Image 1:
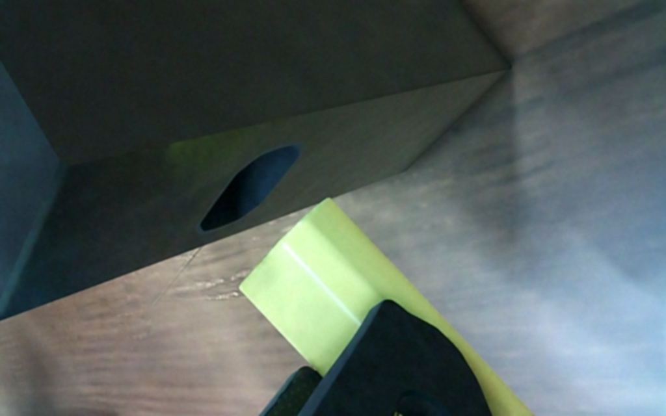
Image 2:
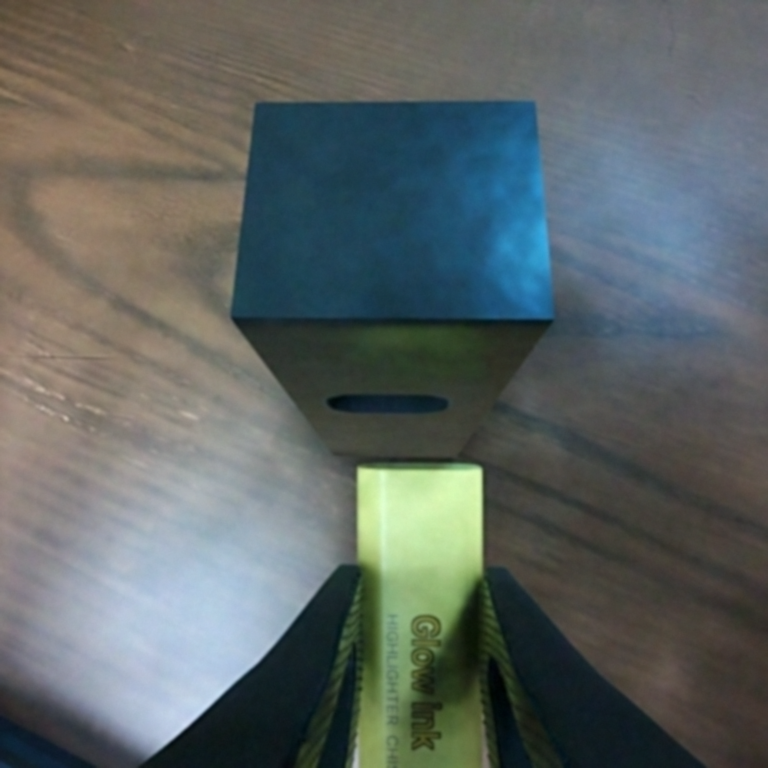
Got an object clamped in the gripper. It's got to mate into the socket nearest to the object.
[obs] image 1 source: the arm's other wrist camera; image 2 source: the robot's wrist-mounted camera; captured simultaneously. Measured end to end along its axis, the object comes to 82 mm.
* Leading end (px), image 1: (282, 243)
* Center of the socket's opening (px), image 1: (249, 189)
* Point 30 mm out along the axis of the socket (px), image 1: (338, 324)
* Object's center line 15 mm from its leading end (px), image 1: (343, 308)
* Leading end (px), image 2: (419, 466)
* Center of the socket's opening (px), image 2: (387, 404)
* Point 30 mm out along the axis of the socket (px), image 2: (385, 549)
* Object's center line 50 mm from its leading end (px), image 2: (419, 732)
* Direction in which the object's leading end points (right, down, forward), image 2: [0.00, -1.00, 0.07]
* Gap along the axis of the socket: 14.1 mm
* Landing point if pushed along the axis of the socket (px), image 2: (419, 396)
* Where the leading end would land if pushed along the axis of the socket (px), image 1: (238, 177)
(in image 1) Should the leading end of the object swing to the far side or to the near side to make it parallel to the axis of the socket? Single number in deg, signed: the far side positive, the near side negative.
+8
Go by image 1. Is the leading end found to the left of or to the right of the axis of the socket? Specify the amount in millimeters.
Left, 0.5 mm
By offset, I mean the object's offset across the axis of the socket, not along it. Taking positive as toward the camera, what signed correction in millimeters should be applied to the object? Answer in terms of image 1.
-9.3 mm
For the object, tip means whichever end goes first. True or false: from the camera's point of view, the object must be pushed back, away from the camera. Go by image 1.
True
